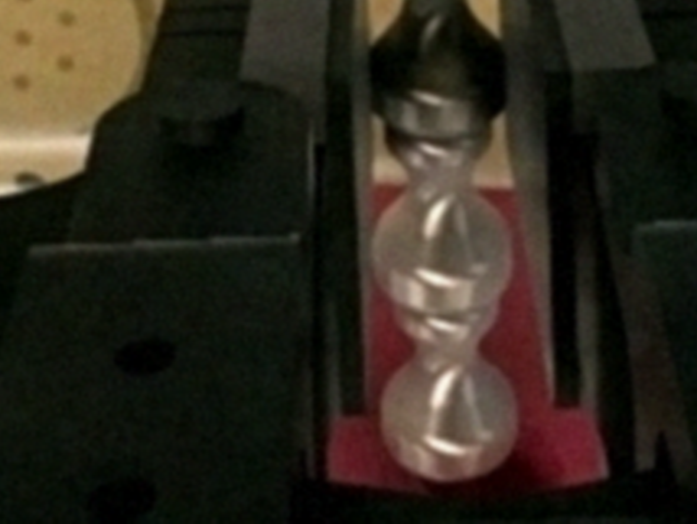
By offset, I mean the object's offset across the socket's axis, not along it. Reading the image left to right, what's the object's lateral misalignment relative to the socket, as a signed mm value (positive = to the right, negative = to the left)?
-3.6 mm
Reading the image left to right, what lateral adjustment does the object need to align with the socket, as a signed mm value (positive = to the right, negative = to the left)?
+3.6 mm
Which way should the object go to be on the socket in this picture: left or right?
right
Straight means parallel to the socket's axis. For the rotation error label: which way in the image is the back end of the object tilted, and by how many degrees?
Left, 8.3°
